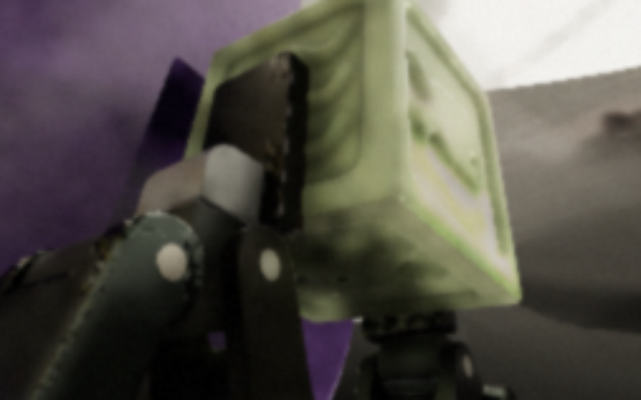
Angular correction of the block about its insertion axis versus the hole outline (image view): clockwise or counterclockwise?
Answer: clockwise
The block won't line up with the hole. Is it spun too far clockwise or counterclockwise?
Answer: It's spun 2.0° too far counterclockwise.
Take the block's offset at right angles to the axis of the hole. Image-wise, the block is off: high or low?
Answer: Low
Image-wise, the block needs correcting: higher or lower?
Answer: Higher
